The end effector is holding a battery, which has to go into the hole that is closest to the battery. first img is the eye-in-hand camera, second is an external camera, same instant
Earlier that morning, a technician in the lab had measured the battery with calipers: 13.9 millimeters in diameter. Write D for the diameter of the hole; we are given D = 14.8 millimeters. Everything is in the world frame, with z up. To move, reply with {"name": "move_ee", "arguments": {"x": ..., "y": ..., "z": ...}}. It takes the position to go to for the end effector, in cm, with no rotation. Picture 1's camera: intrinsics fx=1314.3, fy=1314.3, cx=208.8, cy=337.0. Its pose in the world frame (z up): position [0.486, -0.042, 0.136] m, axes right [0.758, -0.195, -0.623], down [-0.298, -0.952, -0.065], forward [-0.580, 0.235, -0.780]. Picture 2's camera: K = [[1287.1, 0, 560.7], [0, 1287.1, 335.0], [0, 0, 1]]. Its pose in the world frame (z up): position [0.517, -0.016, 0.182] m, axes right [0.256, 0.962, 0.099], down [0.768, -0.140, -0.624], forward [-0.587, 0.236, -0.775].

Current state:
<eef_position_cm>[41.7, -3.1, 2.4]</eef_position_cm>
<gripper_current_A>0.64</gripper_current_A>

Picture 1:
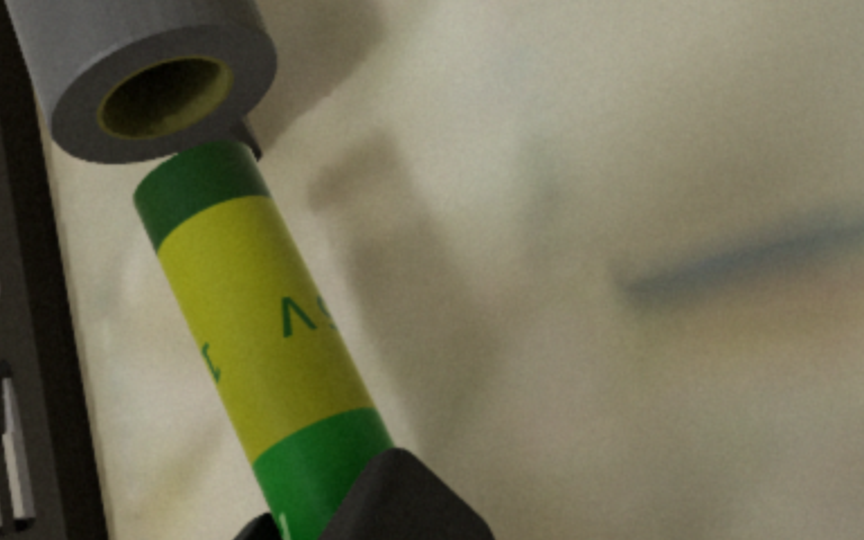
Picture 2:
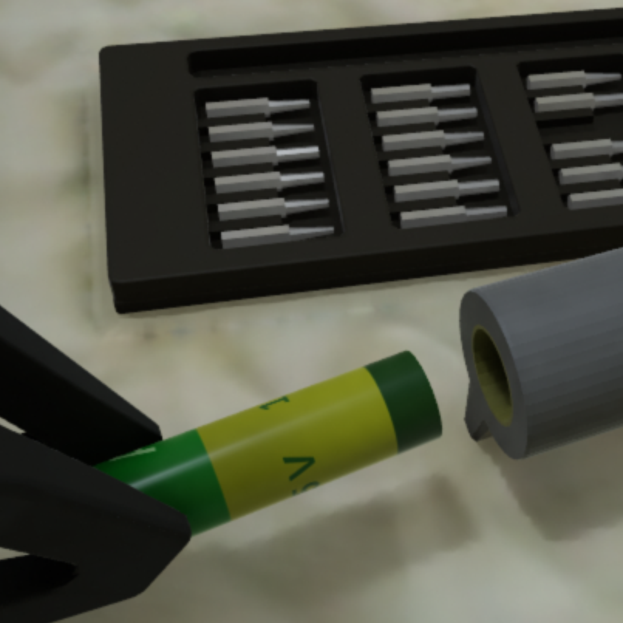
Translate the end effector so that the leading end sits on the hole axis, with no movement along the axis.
{"name": "move_ee", "arguments": {"x": 41.6, "y": -3.1, "z": 2.2}}

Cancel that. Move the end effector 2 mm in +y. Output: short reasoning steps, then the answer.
Now at [41.7, -3.1, 2.4]
Move by [0.0, 0.2, 0.0]
x: 41.7 + 0.0 = 41.7
y: -3.1 + 0.2 = -2.9
z: 2.4 + 0.0 = 2.4
Final answer: {"name": "move_ee", "arguments": {"x": 41.7, "y": -2.9, "z": 2.4}}
